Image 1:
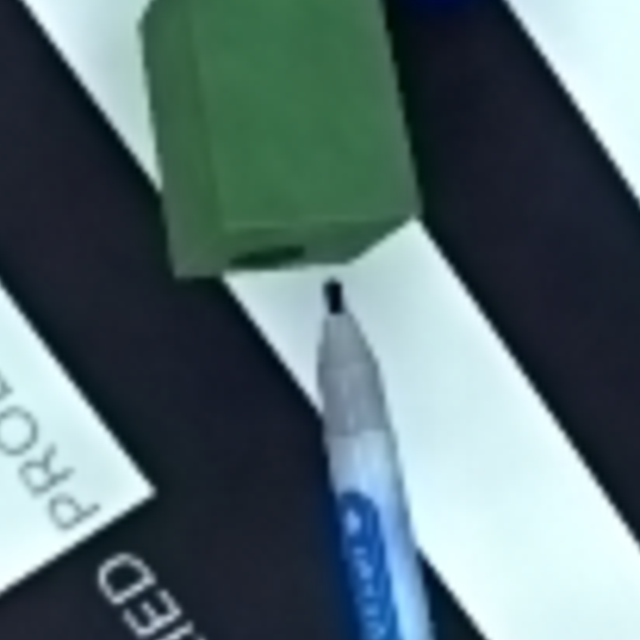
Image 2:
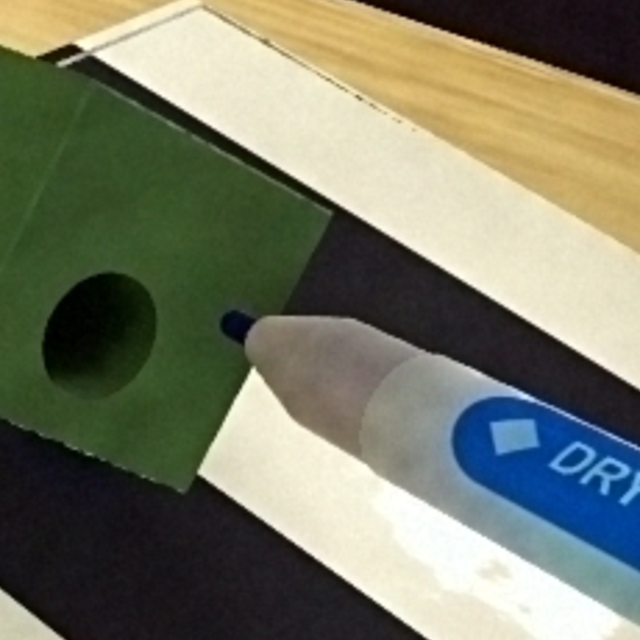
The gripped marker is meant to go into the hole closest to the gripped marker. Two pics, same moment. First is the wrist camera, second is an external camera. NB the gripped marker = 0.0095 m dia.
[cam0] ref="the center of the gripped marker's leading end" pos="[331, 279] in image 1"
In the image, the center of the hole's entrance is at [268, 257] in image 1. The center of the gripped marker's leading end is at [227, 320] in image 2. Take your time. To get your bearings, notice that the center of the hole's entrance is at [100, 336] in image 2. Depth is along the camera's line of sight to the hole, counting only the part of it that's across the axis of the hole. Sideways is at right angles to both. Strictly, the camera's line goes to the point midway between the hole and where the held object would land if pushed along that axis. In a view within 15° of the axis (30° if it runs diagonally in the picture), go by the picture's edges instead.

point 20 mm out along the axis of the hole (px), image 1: [291, 393]
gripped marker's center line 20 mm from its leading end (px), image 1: [357, 419]
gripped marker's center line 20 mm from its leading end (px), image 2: [394, 407]
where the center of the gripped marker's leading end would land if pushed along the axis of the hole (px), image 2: [189, 301]
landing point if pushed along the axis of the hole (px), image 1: [324, 243]
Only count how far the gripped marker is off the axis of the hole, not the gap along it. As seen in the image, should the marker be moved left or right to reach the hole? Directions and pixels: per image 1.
Left
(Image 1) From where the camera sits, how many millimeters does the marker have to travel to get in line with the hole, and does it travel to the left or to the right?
8 mm, to the left
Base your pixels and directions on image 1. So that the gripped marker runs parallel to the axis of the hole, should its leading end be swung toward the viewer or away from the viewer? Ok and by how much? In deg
1 degree away
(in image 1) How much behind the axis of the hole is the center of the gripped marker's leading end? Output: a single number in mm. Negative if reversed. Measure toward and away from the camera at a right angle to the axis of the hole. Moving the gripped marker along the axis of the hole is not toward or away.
-3
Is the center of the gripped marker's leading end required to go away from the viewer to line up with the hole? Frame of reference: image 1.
yes
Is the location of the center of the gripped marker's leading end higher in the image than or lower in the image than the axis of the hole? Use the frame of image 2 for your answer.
higher
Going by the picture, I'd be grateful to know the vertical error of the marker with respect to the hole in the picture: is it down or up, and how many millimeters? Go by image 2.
Up, 6 mm
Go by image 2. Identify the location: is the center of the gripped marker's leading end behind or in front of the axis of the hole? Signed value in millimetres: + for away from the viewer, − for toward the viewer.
6
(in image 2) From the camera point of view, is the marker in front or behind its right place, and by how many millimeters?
Behind, 6 mm
